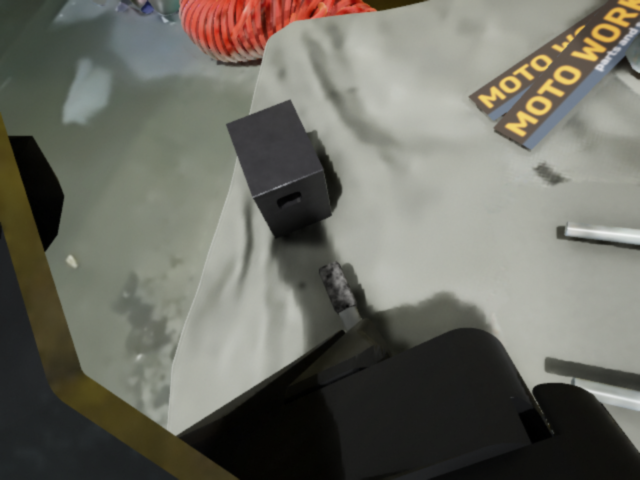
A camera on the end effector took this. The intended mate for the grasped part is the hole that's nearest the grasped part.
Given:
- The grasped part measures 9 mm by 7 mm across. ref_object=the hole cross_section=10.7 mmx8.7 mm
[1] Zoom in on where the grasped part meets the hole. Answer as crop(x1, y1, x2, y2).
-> crop(210, 150, 390, 330)
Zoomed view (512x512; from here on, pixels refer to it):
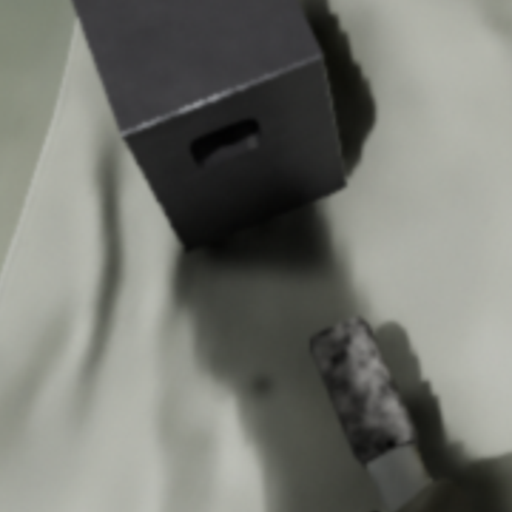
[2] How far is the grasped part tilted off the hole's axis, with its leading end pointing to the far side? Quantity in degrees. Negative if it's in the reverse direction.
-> 0
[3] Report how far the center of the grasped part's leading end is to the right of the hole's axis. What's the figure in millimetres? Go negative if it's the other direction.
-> +4.2
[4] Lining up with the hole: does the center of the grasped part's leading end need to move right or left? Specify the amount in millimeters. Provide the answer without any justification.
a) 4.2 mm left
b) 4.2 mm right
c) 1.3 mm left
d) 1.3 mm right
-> a
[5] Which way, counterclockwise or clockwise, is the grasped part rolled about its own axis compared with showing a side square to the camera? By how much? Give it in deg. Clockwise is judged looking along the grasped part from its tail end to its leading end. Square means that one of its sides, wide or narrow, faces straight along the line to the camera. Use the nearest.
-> counterclockwise, 1°
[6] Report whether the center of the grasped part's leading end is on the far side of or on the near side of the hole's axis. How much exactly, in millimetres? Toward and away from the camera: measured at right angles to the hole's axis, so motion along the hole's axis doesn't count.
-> far side, 6.7 mm
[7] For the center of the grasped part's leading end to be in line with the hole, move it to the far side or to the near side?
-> near side
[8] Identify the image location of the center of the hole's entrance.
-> (226, 143)
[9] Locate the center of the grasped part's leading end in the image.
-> (336, 329)
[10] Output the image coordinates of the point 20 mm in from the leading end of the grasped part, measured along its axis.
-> (392, 458)
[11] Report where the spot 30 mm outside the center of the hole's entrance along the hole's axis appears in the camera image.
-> (299, 319)
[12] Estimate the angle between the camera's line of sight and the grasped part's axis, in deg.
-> 69°
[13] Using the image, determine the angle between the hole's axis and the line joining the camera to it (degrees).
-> 59°
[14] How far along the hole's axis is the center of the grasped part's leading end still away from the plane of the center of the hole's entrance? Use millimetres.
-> 30.8 mm
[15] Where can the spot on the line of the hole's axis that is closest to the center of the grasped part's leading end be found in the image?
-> (301, 325)
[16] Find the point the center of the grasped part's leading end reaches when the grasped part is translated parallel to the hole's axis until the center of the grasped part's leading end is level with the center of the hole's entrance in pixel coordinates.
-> (261, 153)
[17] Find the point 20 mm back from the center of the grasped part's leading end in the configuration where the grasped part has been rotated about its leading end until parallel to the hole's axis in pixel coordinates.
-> (391, 458)
